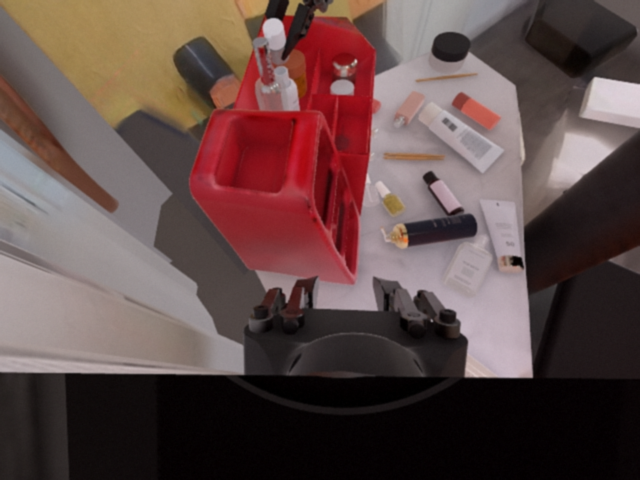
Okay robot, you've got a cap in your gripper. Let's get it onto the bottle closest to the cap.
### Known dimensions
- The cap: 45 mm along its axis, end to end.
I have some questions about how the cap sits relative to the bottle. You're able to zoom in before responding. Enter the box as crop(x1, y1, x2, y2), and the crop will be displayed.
crop(210, 0, 330, 120)
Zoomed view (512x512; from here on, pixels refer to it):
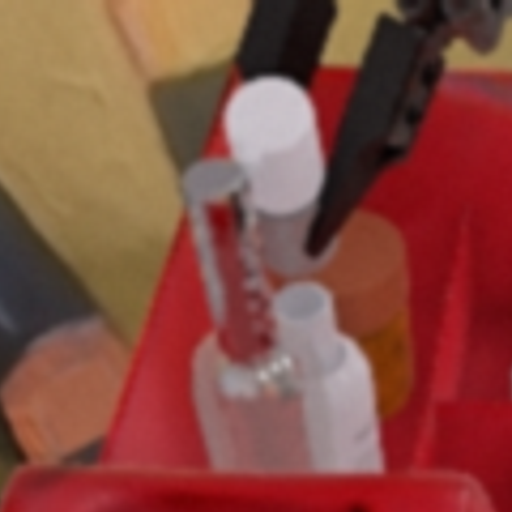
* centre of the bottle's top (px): (300, 302)
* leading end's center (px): (297, 242)
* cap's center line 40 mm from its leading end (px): (271, 128)
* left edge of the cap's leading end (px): (256, 249)
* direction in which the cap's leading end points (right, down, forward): [0.04, 0.16, 0.99]
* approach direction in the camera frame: [0.05, 0.44, 0.90]
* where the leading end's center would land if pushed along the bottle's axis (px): (308, 308)
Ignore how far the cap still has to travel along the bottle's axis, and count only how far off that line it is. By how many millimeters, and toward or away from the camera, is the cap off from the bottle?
3.3 mm toward the camera.
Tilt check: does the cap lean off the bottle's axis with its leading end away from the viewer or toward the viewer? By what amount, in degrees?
away, 16°
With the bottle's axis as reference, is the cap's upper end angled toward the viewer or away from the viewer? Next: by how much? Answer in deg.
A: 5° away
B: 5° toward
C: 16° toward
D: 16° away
C
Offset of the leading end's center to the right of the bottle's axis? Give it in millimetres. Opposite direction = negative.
2.3
